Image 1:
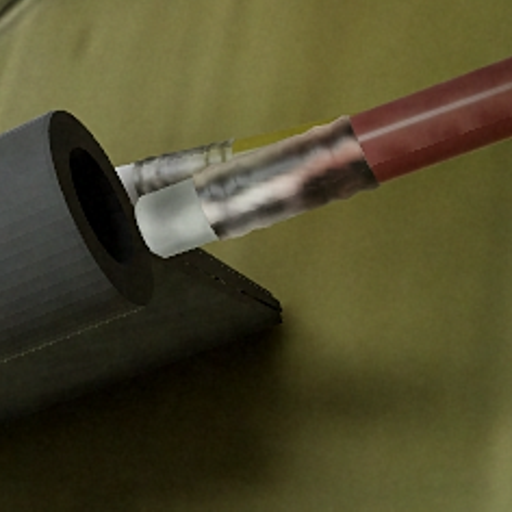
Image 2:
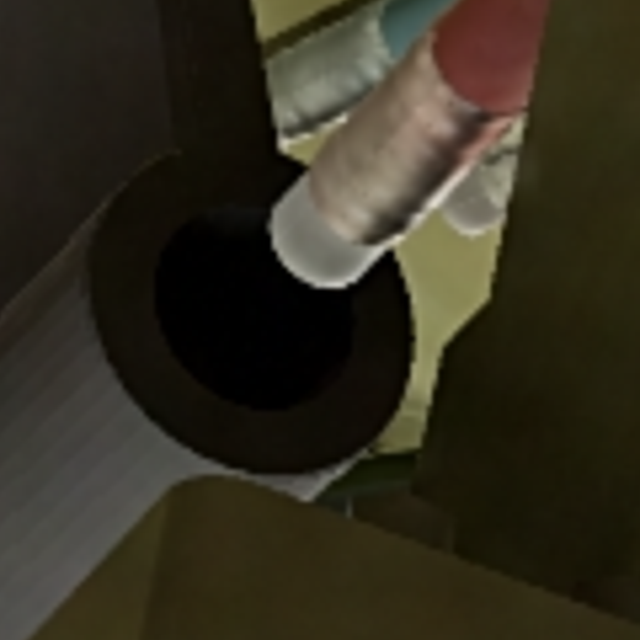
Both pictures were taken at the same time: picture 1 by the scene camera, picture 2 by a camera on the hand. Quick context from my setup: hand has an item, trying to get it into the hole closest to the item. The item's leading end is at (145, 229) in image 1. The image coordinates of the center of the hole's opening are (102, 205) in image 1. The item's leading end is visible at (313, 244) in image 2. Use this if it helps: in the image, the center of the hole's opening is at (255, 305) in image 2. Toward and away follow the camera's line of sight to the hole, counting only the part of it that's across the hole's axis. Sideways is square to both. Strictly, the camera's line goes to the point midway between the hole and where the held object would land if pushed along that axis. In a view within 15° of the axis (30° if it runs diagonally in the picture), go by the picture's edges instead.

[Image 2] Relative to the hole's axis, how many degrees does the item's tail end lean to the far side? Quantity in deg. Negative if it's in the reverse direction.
3

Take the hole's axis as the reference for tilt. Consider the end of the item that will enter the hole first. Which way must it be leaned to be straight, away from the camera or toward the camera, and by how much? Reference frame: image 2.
Away from the camera, 3°

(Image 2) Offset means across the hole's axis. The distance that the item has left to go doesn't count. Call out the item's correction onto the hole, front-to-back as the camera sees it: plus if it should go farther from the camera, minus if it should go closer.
-4.2 mm

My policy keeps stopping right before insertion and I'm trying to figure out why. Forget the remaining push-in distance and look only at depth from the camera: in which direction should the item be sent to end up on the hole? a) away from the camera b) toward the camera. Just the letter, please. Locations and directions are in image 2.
b
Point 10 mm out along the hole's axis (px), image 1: (190, 168)
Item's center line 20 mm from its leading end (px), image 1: (335, 161)
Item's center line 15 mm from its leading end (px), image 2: (424, 125)
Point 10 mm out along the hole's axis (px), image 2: (326, 239)
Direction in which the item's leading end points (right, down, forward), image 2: [-0.49, 0.57, 0.66]
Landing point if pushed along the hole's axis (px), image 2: (295, 262)
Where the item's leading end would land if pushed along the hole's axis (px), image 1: (122, 239)
